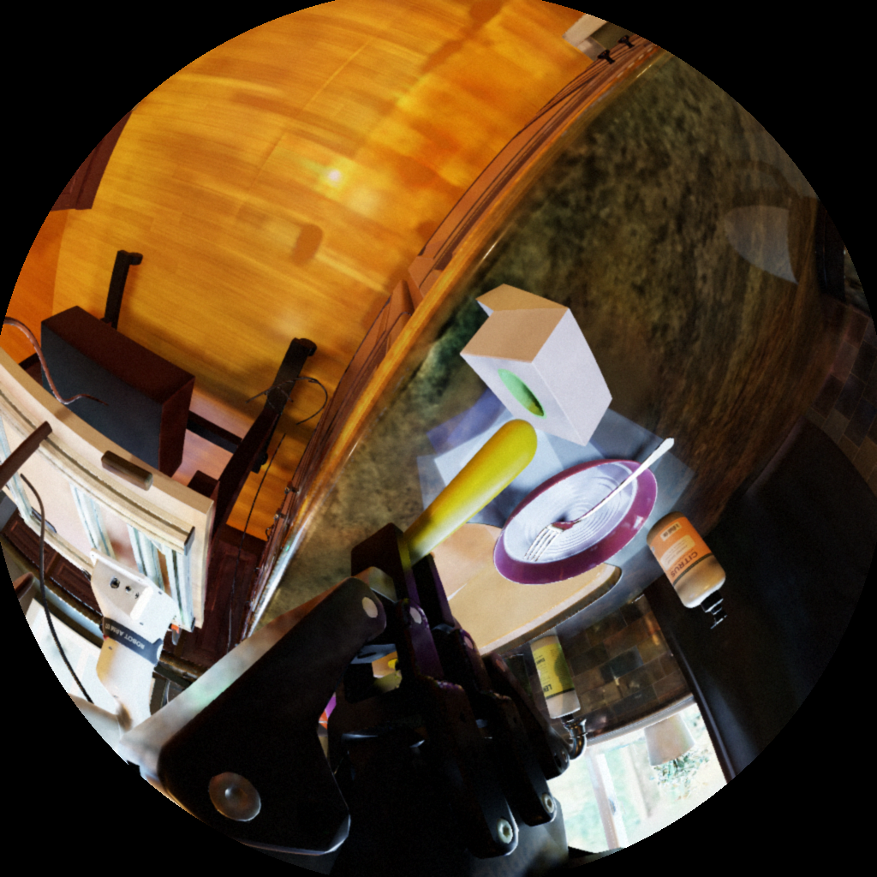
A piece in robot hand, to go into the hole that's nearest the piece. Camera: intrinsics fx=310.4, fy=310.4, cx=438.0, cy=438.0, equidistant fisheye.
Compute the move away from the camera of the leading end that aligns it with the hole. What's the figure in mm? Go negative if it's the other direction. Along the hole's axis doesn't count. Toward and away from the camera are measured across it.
2.0
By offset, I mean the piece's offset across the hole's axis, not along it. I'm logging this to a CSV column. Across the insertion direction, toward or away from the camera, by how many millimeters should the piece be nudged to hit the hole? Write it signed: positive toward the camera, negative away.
-2.0
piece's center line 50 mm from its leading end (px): [443, 517]
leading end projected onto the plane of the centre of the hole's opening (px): [545, 408]
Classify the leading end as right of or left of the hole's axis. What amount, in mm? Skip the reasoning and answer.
right, 10.9 mm
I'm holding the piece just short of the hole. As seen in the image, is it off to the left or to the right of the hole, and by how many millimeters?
To the right, 10.9 mm
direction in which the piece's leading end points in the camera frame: [0.72, -0.68, 0.13]
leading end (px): [533, 428]
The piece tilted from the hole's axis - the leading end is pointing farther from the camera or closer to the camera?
farther
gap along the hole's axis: 10.1 mm
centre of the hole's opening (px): [523, 395]
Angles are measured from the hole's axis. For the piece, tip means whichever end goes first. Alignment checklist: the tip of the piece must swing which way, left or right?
left
